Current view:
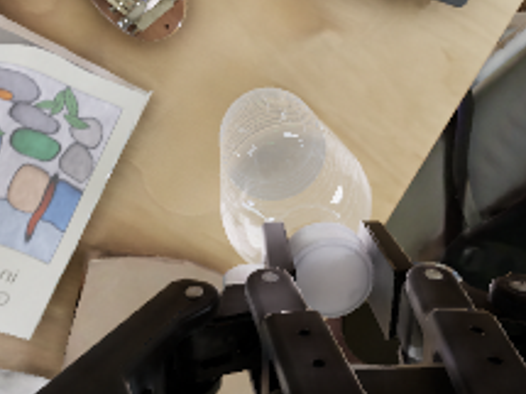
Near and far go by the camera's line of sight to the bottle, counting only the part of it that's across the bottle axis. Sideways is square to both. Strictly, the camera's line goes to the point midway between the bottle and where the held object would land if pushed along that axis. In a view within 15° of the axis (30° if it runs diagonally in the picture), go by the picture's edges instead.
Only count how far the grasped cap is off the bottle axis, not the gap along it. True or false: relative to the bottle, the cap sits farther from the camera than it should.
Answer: True
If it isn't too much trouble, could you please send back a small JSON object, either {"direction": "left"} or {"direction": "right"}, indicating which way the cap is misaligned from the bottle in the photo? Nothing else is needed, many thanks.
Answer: {"direction": "right"}
